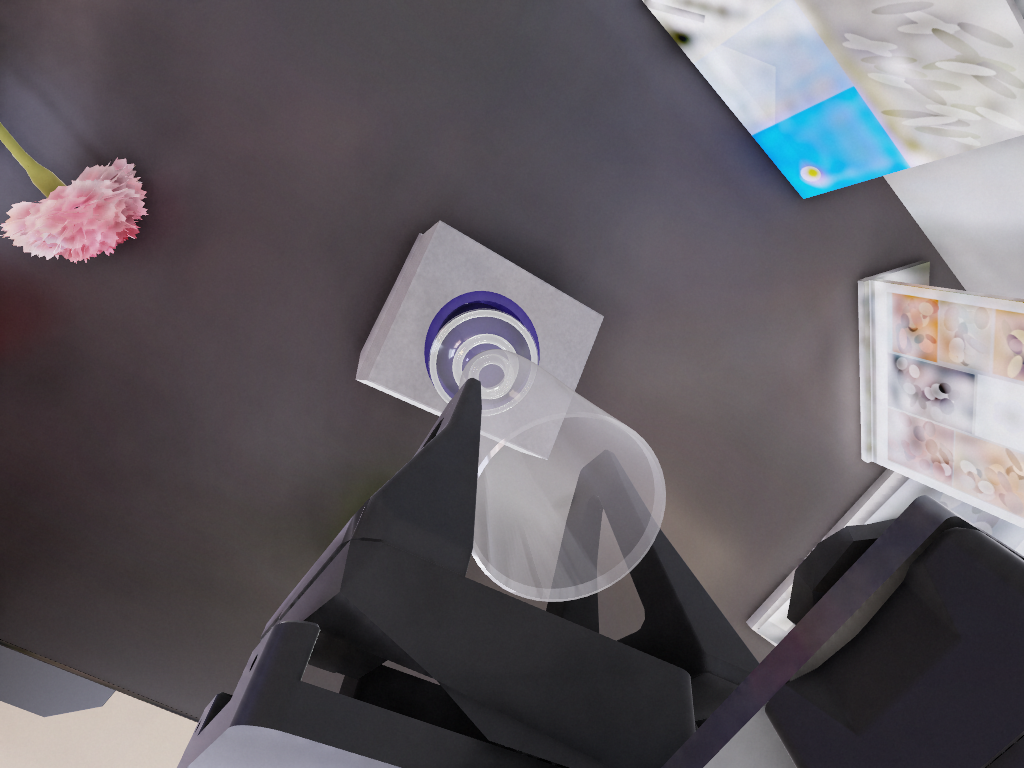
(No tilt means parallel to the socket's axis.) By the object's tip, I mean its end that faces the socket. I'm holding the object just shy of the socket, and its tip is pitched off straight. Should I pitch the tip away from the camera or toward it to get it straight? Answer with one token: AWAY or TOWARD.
TOWARD
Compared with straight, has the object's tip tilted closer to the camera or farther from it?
Farther from the camera.
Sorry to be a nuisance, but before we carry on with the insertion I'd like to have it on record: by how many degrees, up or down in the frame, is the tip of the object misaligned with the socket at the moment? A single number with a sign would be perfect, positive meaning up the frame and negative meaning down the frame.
+13.2°
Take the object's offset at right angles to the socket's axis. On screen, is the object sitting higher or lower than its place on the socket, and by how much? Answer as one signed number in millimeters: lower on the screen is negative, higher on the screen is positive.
-5.2 mm
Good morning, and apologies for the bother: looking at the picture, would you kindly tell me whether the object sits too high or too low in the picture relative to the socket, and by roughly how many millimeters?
Too low, by 5.2 mm
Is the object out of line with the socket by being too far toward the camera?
Yes
